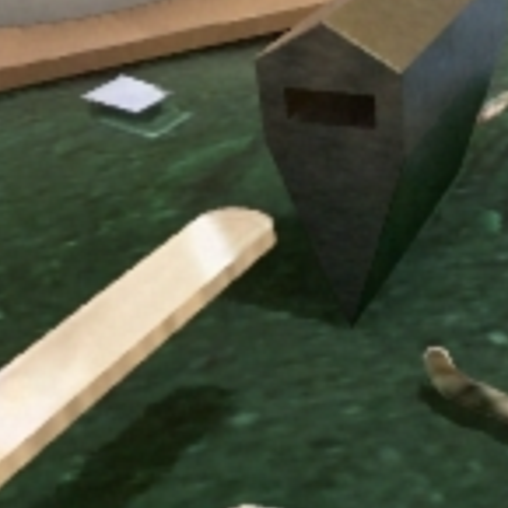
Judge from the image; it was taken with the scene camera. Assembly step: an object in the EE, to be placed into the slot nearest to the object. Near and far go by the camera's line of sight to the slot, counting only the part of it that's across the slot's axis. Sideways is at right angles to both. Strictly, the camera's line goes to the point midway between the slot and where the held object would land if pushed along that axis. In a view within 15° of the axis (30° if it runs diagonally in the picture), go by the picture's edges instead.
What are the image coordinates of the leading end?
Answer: (251, 217)
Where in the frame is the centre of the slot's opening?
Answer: (330, 108)
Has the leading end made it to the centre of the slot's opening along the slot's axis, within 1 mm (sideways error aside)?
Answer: no
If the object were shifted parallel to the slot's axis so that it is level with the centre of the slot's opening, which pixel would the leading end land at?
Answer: (321, 146)
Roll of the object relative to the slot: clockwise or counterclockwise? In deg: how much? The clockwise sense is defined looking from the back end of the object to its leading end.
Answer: counterclockwise, 2 degrees
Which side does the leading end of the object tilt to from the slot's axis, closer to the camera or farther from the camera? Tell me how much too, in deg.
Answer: closer, 8 degrees
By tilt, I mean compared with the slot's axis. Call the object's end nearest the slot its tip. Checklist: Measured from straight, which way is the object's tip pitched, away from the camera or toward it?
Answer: The tip is pitched 8° toward the camera.
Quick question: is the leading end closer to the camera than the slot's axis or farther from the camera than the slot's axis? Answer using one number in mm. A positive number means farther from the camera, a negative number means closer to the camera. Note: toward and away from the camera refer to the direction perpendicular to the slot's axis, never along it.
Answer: 4.8
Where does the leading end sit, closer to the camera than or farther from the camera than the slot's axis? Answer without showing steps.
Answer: farther
